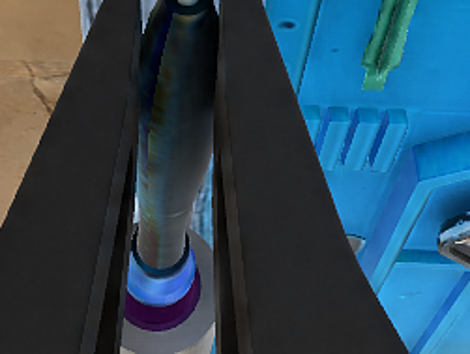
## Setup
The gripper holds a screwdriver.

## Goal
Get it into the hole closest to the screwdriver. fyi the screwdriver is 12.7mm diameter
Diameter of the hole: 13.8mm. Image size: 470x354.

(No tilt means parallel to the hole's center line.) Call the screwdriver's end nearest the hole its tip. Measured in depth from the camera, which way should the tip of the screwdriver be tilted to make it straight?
Toward the camera
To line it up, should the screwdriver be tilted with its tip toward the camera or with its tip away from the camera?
Tilt it 4° with its tip toward the camera.
